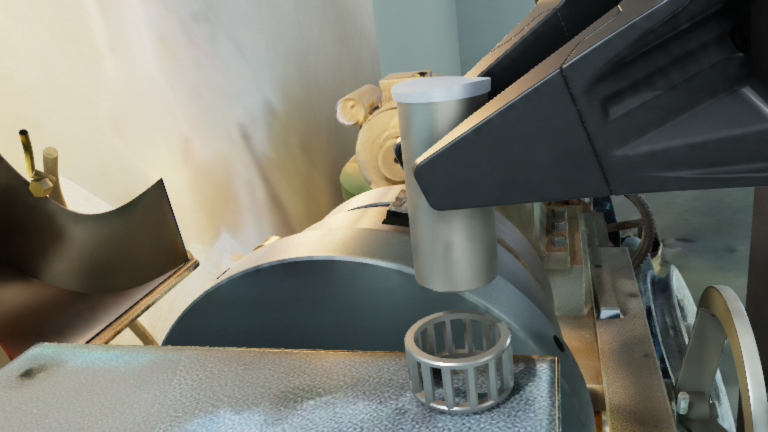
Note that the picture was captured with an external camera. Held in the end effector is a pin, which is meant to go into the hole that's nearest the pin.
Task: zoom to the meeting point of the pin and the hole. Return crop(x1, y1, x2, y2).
crop(240, 50, 620, 430)
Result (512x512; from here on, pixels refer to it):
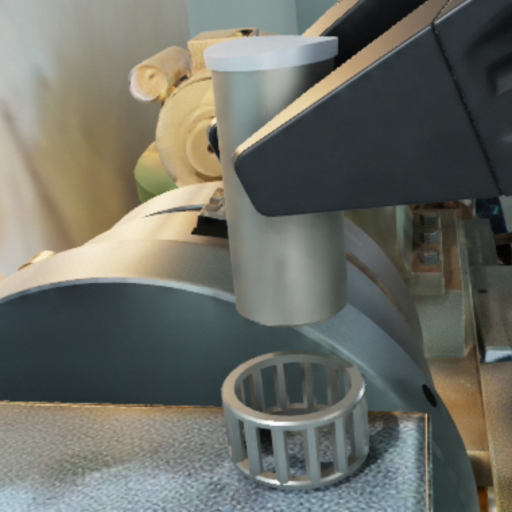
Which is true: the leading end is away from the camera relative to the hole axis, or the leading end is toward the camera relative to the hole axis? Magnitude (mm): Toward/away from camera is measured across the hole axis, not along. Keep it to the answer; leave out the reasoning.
Away, 7.6 mm
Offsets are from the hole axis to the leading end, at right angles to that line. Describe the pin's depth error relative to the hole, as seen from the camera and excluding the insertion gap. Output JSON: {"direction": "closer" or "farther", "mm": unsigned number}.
{"direction": "farther", "mm": 7.6}
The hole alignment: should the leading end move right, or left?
Left
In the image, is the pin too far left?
No
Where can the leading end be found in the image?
[292, 303]
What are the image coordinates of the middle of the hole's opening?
[292, 383]
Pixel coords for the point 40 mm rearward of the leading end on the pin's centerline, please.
[272, 78]
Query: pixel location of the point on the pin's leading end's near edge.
[294, 328]
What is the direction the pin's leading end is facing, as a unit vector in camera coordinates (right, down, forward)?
[0.11, 0.94, 0.31]
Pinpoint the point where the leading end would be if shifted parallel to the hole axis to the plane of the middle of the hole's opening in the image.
[297, 361]
